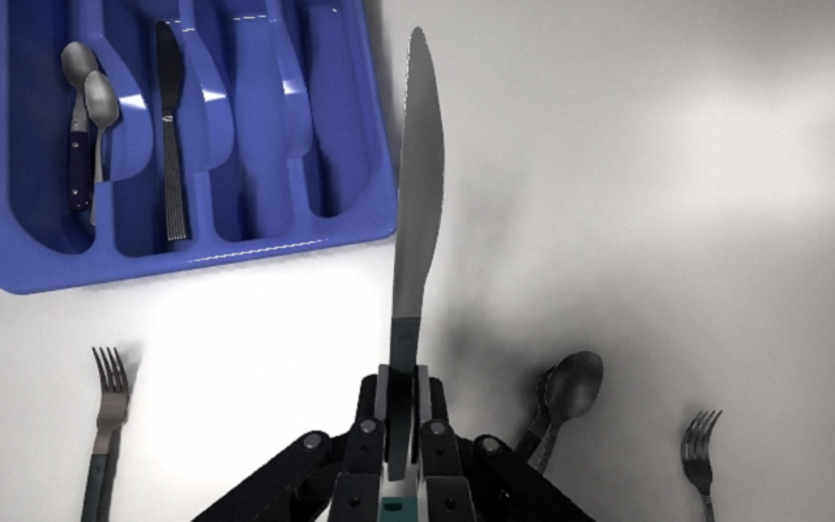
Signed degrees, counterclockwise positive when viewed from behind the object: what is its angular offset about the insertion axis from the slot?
+9

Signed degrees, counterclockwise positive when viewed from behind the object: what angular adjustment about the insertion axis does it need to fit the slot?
-9

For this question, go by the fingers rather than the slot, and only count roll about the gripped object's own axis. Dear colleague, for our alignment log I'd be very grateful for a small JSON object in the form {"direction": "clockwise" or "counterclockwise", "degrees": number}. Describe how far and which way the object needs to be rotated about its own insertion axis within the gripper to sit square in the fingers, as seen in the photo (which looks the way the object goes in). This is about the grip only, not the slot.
{"direction": "clockwise", "degrees": 9}

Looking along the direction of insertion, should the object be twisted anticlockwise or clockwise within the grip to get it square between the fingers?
clockwise

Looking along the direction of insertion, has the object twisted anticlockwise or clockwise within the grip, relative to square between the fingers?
anticlockwise

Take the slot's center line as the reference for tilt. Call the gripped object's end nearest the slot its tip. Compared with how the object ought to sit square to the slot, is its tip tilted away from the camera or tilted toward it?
Toward it

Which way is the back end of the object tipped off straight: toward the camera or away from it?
The back end is tipped away from the camera.

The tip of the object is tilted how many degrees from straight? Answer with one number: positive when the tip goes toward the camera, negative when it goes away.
+2°
